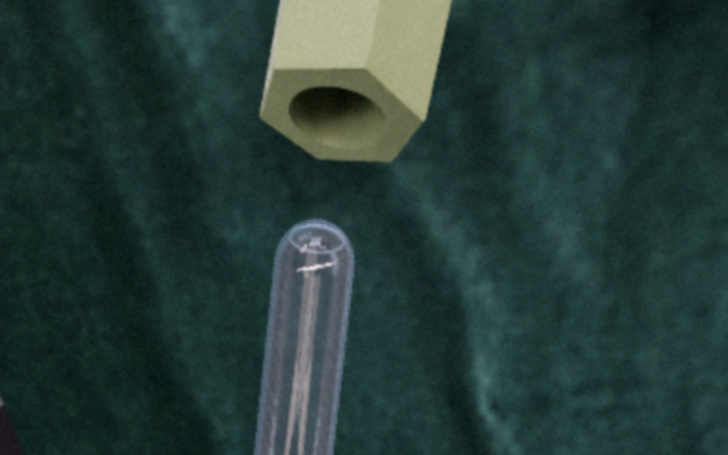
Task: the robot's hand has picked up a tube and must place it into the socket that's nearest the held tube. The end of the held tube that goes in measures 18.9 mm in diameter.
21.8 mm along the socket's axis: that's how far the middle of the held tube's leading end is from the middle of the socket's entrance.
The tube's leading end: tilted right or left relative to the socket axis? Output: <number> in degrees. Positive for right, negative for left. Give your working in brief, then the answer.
Leading end at (318, 224)
30 mm back along its center line: (304, 352)
If it were straight, that would be at (293, 353)
The difference has a component of 10.9 px right
At about 4.14 px/mm, that's 10.9 / 4.14 = 2.6 mm
Its tail end leans asin(2.6 / 30) = 5° that way, so its leading end points left
Answer: -5
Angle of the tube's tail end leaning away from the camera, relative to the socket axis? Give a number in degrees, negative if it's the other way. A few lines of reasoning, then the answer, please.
If it were straight, the tube would be seen about 69° from end-on
It's seen about 64° from end-on
Its tail end leans 69 - 64 = 5° towards the camera, so its leading end points away from the camera
Answer: -5
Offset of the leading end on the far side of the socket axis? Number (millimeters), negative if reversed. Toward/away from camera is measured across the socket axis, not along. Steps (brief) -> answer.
Leading end at (318, 224), socket at (338, 120)
Gap along the axis ≈ 21.8 mm
Pushed straight in, it lands at (338, 124)
Its miss has a component of 4.3 px away from the camera
Scale that way ≈ 2.52 px/mm
Offset = 4.3 / 2.52 = 1.7 mm
Answer: 1.7
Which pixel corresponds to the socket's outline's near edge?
(344, 88)
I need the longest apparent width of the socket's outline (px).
102 px
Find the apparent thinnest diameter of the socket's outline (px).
59 px
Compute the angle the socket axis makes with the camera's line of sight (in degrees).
62°
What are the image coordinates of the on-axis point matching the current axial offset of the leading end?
(318, 221)
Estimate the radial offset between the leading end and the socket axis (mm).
1.7 mm
